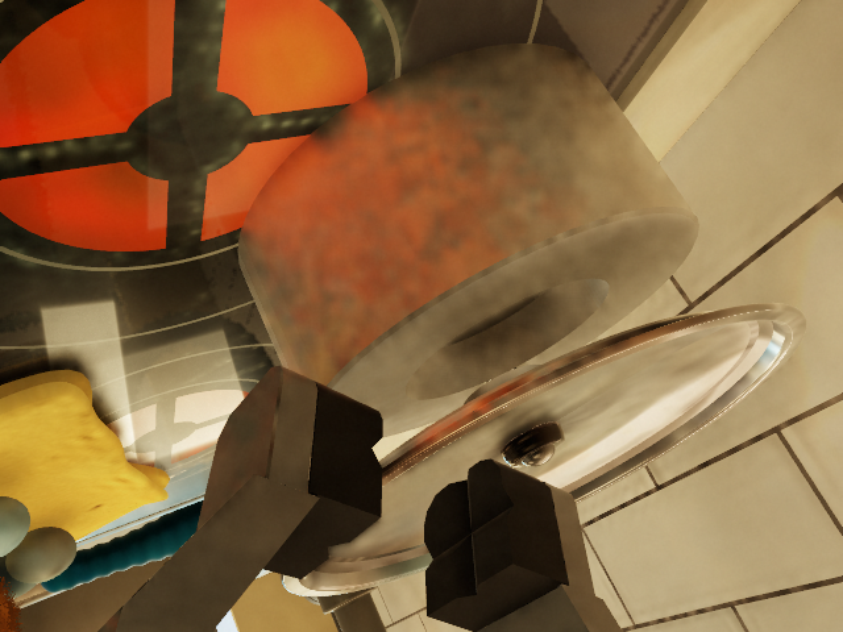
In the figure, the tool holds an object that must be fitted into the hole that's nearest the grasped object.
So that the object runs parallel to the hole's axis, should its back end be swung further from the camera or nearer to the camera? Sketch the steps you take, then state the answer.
If it were straight, the object would be seen about 79° from end-on
It's seen about 72° from end-on
Its back end leans 79 - 72 = 7° nearer to the camera, so its leading end points further from the camera
Answer: Further

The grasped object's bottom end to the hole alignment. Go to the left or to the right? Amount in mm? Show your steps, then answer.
Leading end at [504, 390], hole at [508, 343]
Gap along the axis ≈ 6.8 mm
Pushed straight in, it lands at [487, 358]
Its miss has a component of 25.3 px to the left
Scale that way ≈ 5.46 px/mm
Offset = 25.3 / 5.46 = 4.6 mm
Answer: Right, 4.6 mm
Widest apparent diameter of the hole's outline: 229 px
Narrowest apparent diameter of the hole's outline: 57 px
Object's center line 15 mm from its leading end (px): [543, 463]
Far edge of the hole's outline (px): [518, 365]
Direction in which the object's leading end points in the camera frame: [-0.40, -0.80, 0.44]
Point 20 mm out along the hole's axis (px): [562, 442]
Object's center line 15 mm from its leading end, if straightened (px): [544, 464]
